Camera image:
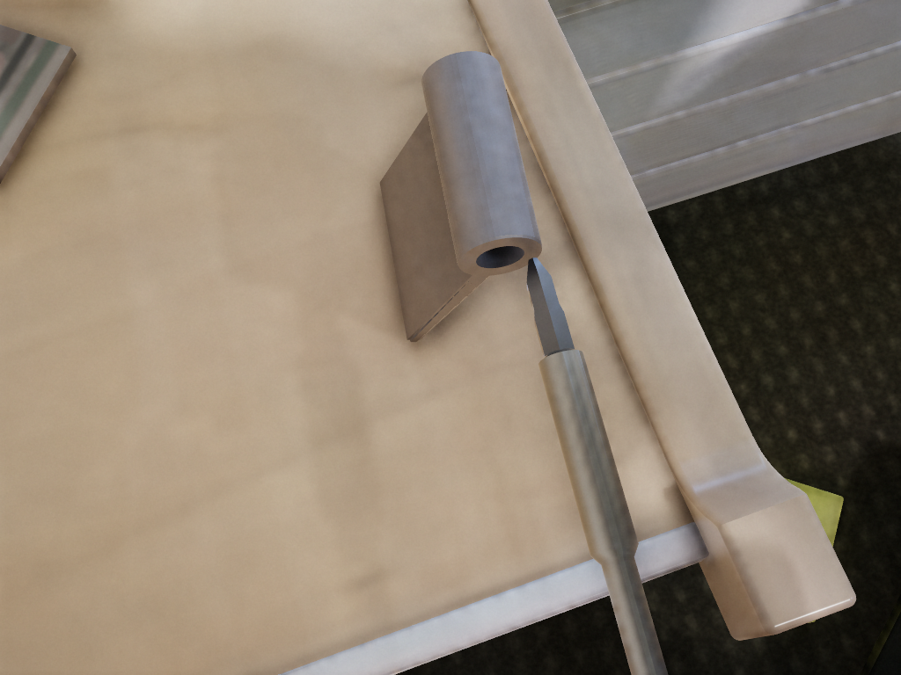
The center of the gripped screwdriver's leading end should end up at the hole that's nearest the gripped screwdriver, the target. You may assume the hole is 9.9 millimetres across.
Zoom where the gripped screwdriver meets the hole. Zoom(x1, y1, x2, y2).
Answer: zoom(400, 220, 610, 430)
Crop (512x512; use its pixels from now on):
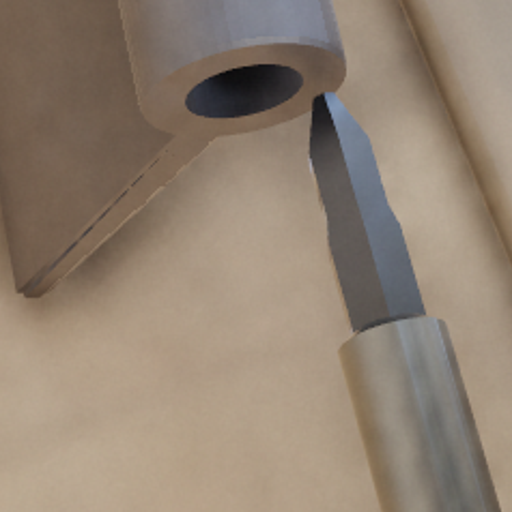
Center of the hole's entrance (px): (244, 91)
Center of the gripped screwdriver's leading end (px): (323, 97)
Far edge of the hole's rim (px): (250, 114)
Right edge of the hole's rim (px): (302, 78)
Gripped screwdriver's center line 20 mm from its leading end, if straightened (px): (375, 323)
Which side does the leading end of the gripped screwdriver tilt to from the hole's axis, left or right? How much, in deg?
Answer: 2.6 degrees left
